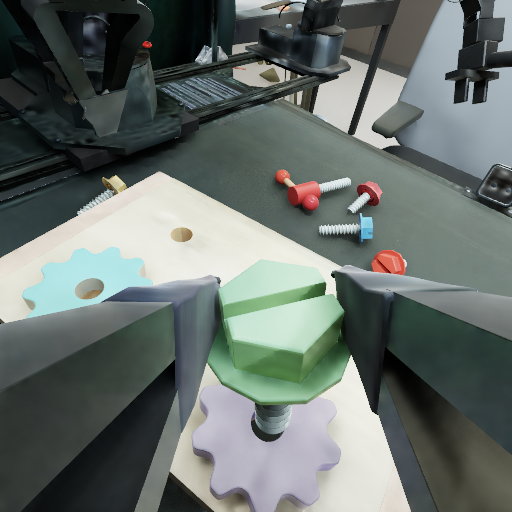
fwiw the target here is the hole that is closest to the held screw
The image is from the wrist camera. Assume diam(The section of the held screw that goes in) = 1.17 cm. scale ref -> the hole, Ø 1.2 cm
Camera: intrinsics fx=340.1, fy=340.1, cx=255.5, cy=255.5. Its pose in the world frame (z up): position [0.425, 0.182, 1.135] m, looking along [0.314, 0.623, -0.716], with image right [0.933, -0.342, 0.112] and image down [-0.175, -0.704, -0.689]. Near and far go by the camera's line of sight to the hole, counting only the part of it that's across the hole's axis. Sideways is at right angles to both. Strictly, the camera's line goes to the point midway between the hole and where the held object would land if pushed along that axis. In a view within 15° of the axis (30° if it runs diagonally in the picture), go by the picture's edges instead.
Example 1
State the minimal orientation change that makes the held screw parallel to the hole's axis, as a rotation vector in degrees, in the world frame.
[7, 5, 0]
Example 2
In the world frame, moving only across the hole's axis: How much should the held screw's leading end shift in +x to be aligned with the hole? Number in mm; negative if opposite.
+0.9
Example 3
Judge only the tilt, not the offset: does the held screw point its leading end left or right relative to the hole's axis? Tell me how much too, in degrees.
Right, 8°
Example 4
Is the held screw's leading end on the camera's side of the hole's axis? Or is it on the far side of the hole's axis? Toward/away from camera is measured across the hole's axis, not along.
Camera's side
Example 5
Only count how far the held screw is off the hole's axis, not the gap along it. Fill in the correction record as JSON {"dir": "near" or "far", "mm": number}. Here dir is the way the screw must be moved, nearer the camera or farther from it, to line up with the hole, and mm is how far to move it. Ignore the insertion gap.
{"dir": "far", "mm": 1.6}
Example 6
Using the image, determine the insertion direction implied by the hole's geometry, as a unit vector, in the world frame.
[0.00, 0.00, -1.00]
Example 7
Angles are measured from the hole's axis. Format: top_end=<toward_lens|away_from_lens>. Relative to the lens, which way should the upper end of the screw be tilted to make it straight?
top_end=toward_lens
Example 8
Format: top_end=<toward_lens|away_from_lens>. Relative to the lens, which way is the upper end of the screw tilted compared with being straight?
top_end=away_from_lens
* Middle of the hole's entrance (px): x=267, y=422
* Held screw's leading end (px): x=271, y=417
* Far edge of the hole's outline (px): x=274, y=407
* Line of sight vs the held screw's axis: 23°
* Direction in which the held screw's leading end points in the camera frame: [0.01, 0.75, 0.66]
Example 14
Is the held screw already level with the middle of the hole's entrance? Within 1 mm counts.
No
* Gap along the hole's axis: 10.0 mm
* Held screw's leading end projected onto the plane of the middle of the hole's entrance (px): x=267, y=427
